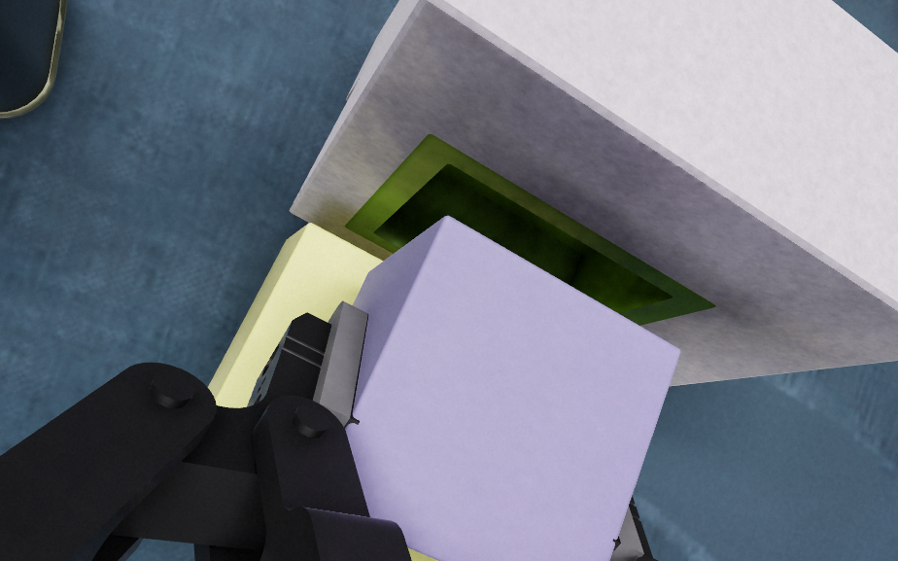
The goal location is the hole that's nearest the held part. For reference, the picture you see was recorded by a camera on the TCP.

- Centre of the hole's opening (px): (510, 262)
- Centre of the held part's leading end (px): (511, 306)
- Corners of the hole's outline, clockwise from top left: (372, 232), (448, 162), (674, 297), (553, 331)
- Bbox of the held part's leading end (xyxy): [368, 212, 683, 370]
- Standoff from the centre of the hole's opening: 16.6 mm
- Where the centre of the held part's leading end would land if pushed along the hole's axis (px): (540, 235)
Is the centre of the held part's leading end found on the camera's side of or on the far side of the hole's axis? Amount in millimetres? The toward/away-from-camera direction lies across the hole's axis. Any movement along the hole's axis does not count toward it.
Camera's side, 20.2 mm
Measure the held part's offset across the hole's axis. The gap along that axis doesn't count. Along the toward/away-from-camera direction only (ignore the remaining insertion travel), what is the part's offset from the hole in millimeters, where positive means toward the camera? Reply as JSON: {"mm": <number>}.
{"mm": 20.2}
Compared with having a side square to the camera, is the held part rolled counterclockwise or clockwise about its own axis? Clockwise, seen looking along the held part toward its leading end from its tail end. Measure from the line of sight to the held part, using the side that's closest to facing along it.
Clockwise
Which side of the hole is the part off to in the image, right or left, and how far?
Right, 3.9 mm
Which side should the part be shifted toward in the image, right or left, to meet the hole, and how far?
Left, 3.9 mm
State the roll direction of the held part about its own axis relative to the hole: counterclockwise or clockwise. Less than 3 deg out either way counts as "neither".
neither
